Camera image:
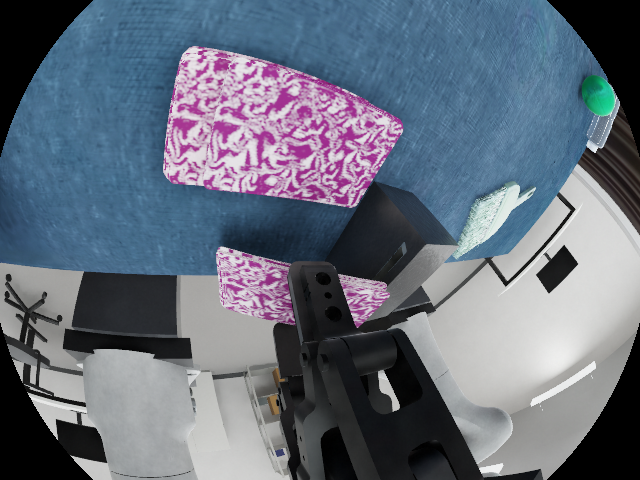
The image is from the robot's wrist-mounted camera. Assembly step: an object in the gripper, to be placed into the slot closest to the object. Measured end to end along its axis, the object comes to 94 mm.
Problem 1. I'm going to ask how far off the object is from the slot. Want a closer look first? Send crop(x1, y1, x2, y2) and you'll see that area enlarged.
crop(190, 200, 450, 460)
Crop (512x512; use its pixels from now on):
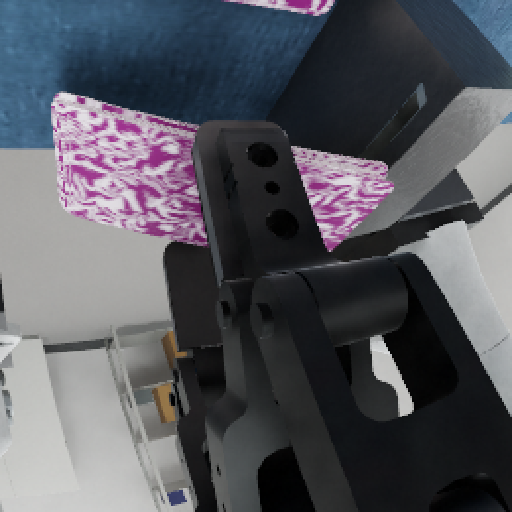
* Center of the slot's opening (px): [363, 162]
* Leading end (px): [355, 225]
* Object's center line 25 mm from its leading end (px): [279, 213]
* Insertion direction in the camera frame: [0.86, 0.04, 0.51]
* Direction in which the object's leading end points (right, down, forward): [0.96, 0.23, 0.15]
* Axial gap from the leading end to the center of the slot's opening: 3 mm
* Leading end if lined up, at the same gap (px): [355, 163]
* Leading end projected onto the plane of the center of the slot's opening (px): [362, 223]
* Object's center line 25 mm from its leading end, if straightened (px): [290, 238]
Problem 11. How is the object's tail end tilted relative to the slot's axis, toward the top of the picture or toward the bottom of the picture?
Up
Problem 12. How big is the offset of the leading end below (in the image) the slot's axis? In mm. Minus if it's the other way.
+19
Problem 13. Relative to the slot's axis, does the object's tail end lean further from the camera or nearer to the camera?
Further
